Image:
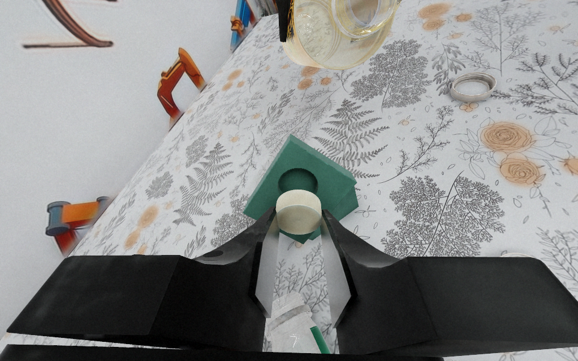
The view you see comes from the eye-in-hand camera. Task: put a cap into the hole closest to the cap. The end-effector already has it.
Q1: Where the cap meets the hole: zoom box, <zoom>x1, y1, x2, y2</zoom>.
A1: <zoom>240, 140, 350, 250</zoom>
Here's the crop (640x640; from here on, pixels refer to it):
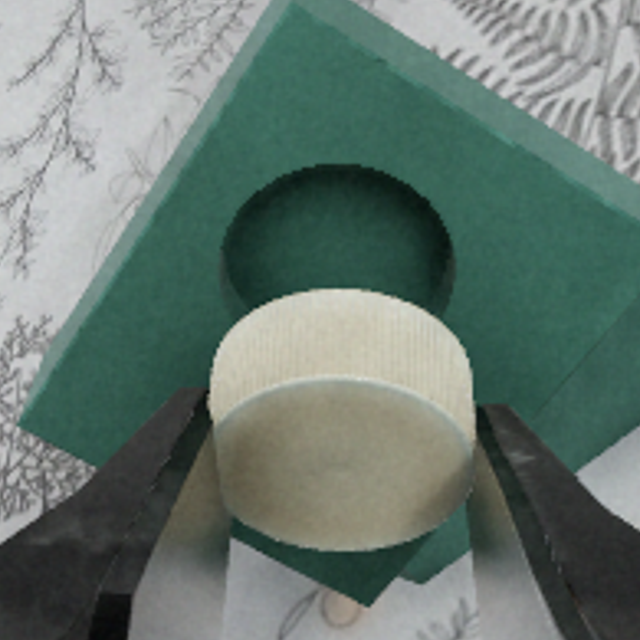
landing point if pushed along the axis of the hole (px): [338, 301]
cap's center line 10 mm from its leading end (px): [339, 448]
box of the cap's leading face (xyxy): [212, 288, 470, 465]
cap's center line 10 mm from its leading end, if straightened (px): [342, 431]
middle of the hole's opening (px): [336, 273]

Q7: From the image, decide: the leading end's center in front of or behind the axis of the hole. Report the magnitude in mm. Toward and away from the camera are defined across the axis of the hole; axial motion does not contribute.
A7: behind, 4.2 mm
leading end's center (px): [341, 382]
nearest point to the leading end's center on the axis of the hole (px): [338, 352]

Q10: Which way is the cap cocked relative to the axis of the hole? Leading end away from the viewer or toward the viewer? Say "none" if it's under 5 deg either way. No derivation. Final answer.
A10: toward

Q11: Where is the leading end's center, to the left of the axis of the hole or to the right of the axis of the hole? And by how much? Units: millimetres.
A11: right, 0.2 mm
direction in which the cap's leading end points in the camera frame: [0.05, -0.65, 0.76]
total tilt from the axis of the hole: 15 deg
